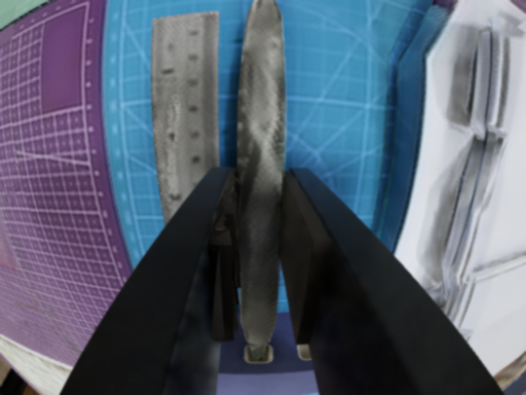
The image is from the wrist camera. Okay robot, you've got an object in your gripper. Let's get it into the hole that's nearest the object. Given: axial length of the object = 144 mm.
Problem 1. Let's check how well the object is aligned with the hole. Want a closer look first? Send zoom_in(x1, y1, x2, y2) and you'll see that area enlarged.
zoom_in(230, 285, 340, 395)
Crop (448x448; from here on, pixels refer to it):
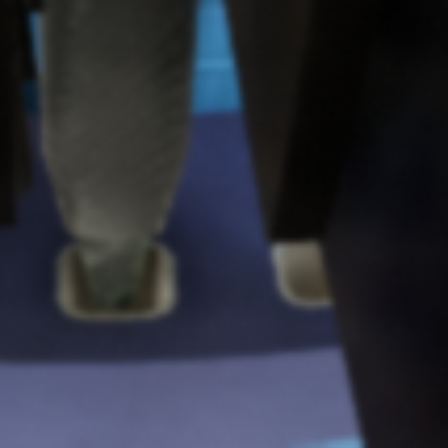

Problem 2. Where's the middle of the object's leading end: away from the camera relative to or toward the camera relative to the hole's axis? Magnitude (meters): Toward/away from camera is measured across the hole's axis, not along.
0.0045 m toward

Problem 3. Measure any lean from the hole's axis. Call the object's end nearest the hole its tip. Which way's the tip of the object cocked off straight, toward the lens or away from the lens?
Toward

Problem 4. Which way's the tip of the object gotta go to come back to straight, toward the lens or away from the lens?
Away
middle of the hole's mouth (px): [116, 279]
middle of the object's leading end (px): [113, 308]
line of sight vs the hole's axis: 31.7°

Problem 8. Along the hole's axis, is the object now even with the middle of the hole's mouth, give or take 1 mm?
yes
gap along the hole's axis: 0.0004 m
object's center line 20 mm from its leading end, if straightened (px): [113, 213]
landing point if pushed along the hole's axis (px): [113, 310]
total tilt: 7.2°
